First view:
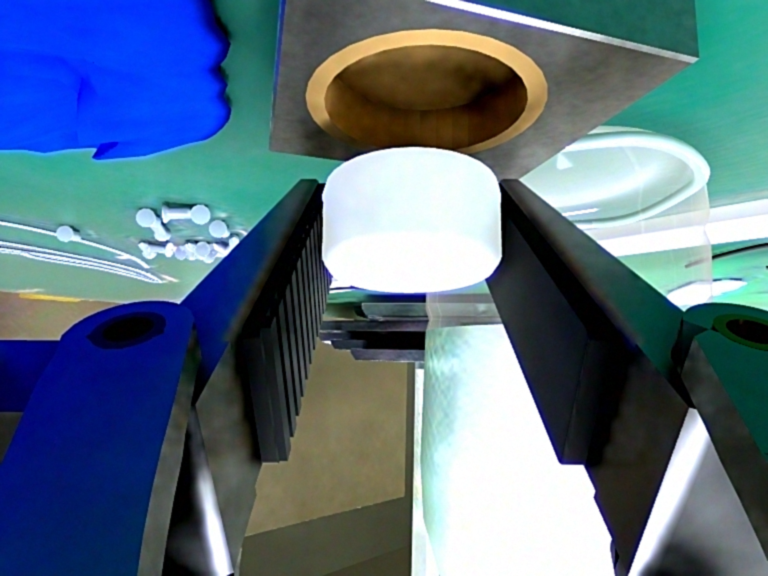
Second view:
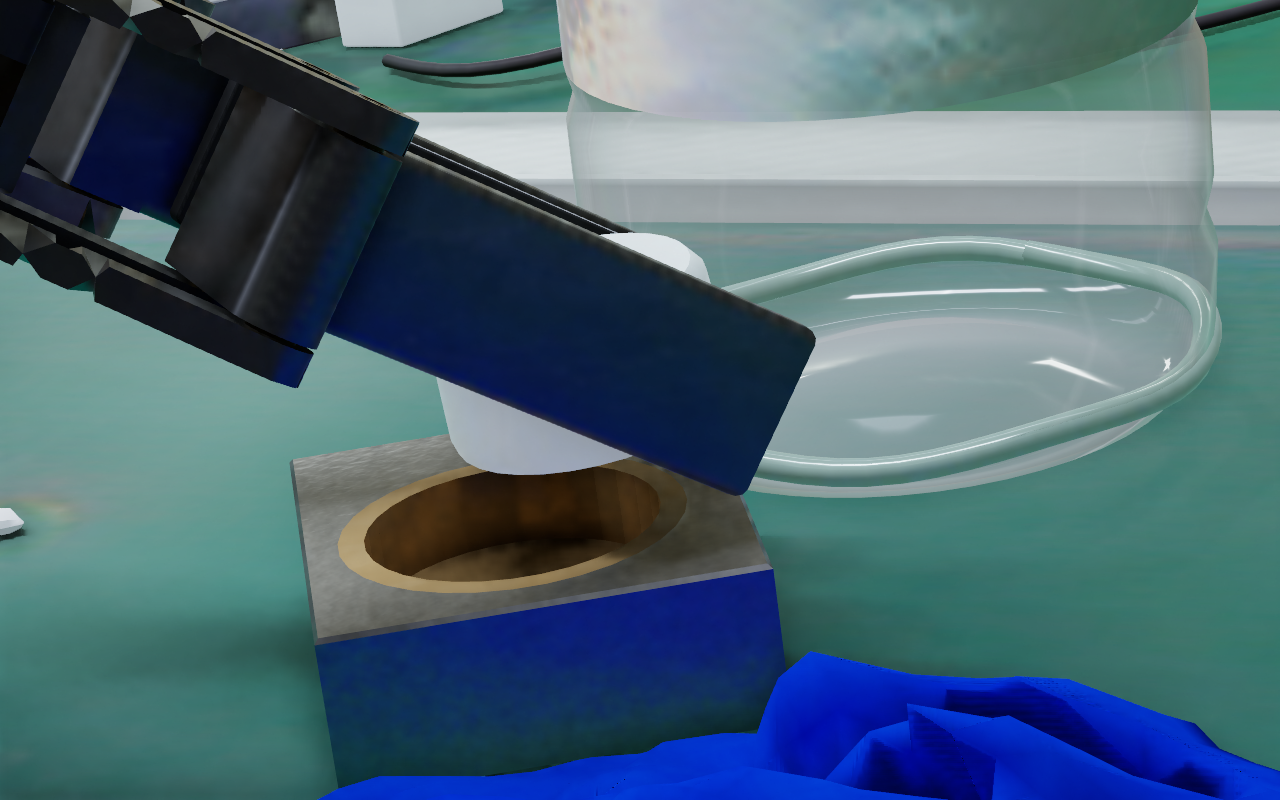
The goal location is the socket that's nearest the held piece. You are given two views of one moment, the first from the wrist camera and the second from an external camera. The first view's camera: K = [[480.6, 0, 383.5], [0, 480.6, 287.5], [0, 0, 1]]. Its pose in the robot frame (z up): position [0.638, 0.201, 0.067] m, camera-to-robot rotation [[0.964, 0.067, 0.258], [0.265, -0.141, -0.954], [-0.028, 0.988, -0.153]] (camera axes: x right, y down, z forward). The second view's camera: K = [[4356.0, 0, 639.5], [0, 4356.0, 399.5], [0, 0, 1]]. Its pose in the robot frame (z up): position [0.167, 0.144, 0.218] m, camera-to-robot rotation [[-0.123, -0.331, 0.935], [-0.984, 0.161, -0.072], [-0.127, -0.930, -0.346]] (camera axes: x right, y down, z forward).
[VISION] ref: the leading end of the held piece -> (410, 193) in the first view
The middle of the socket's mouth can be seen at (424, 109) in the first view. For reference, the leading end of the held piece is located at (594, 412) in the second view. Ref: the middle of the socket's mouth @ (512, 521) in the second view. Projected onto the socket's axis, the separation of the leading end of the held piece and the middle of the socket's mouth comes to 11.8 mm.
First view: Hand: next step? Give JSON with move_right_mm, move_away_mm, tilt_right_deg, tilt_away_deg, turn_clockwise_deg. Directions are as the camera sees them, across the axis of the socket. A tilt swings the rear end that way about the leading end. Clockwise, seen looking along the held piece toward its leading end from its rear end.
{"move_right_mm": 2.4, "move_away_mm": -11.9, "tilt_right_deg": -1, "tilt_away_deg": 6, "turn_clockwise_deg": 0}
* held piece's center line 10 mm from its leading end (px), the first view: (410, 238)
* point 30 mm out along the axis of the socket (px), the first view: (421, 268)
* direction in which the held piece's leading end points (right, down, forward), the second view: [0.23, 0.90, 0.36]
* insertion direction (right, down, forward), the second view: [0.13, 0.93, 0.35]
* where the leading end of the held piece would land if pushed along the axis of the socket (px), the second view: (607, 500)
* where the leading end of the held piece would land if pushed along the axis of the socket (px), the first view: (411, 139)
